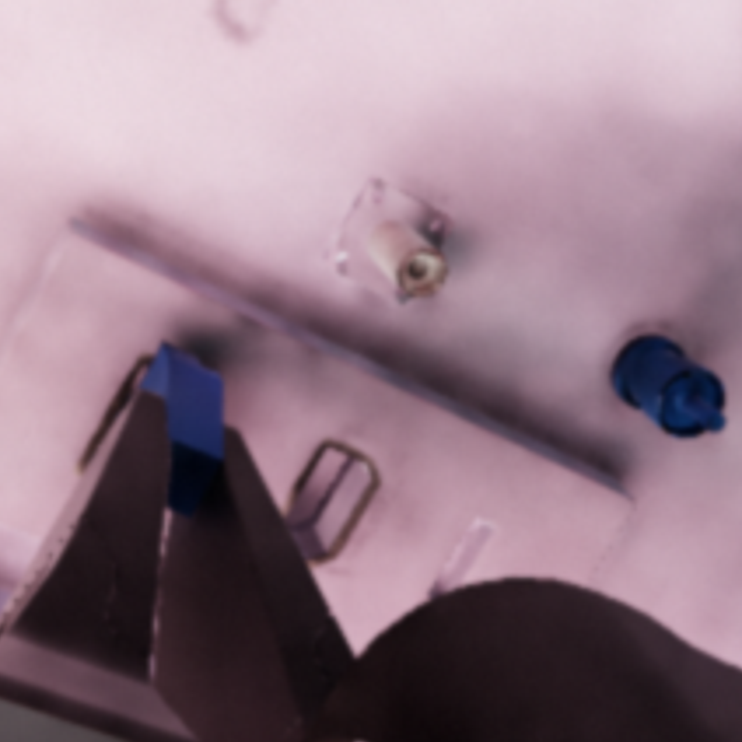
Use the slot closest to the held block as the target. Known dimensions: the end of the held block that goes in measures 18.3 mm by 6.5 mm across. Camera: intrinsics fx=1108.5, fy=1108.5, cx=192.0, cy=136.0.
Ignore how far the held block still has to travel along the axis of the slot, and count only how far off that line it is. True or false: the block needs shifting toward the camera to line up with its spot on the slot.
False

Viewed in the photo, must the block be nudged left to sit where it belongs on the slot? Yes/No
Yes

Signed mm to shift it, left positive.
4 mm
